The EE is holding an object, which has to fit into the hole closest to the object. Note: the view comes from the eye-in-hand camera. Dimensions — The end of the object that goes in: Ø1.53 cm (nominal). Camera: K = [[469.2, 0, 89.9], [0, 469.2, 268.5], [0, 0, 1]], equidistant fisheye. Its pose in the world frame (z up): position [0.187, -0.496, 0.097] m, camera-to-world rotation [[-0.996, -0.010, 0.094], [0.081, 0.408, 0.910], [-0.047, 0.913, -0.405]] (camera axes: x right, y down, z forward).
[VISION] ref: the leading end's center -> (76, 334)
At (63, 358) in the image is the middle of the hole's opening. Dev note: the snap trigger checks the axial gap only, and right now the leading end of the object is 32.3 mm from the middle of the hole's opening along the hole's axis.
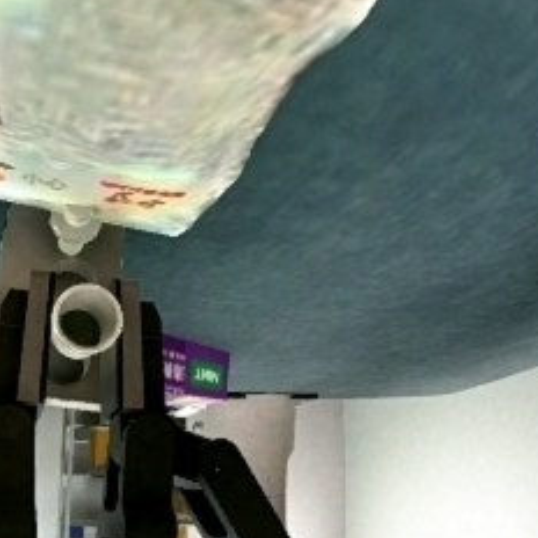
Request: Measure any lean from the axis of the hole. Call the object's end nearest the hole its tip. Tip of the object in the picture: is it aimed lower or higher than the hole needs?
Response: higher
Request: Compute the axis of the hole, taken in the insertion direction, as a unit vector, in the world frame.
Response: [0.25, 0.97, 0.00]
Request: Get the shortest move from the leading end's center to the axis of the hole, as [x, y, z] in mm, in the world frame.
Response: [0.1, 0.0, 0.0]
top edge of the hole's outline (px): (63, 332)
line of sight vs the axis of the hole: 14.0°
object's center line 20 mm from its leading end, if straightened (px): (87, 312)
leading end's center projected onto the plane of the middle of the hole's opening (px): (63, 358)
